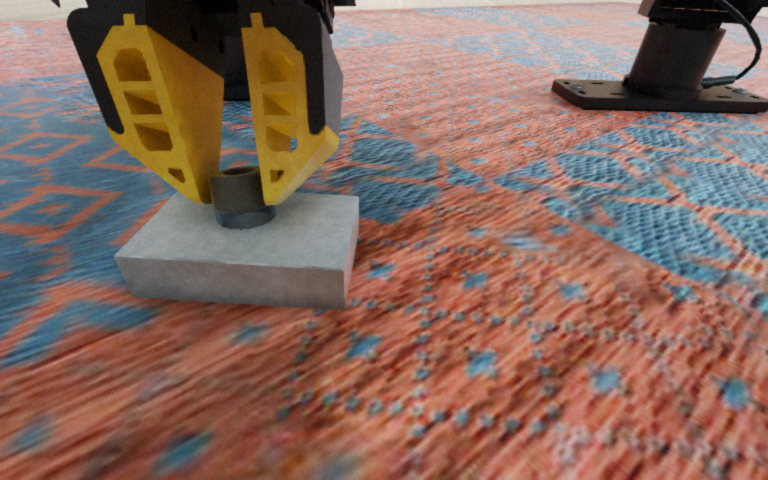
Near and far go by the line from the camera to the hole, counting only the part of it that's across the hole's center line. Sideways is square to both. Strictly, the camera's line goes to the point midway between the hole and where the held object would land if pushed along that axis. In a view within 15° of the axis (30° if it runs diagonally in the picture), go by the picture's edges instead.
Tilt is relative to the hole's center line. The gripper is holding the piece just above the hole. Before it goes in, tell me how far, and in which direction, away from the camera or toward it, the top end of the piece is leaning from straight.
15 degrees, away from the camera

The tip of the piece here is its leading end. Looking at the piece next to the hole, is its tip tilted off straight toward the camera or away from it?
Its tip is tilted off toward the camera.
